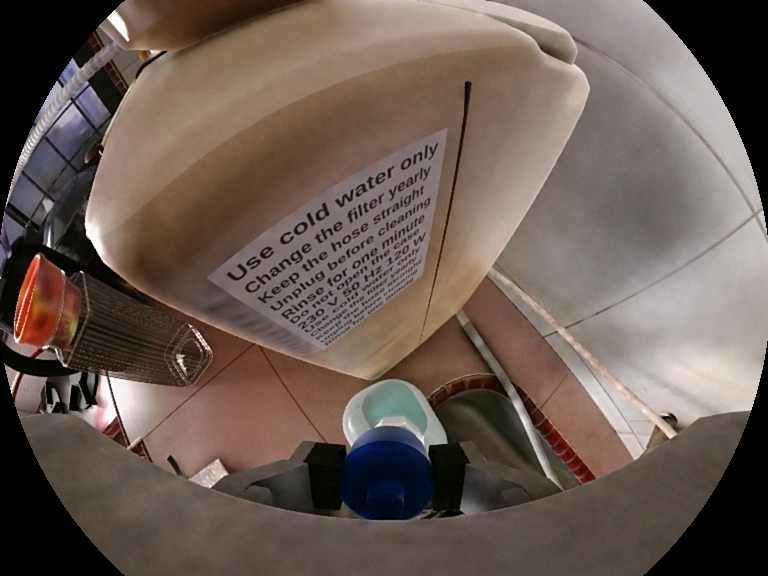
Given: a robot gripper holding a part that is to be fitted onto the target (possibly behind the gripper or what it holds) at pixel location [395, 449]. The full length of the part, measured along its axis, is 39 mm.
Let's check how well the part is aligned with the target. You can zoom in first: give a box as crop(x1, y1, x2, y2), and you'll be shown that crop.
crop(320, 400, 470, 550)
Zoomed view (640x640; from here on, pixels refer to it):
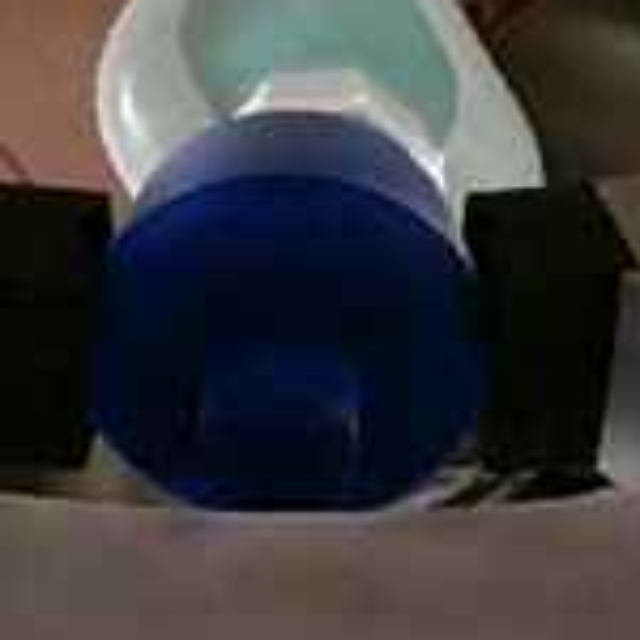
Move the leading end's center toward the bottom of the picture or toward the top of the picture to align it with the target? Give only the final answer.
Up
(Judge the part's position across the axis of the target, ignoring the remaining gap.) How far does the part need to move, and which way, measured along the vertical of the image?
4 mm toward the top
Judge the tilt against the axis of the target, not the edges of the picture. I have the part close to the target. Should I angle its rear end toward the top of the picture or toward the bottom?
Top
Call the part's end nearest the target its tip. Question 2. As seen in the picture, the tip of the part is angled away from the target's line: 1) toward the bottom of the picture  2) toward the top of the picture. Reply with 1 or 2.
2
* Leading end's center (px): (290, 260)
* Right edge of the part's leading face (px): (457, 255)
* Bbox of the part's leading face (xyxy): [125, 107, 456, 398]
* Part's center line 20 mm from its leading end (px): (284, 347)
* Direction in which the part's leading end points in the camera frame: [0.04, 0.30, 0.95]
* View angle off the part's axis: 19.5 deg
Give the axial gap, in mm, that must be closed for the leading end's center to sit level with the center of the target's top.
Hard to tell when looking along the axis: probably 0 to 5 mm. A look from the side would help.
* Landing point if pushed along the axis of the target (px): (291, 250)
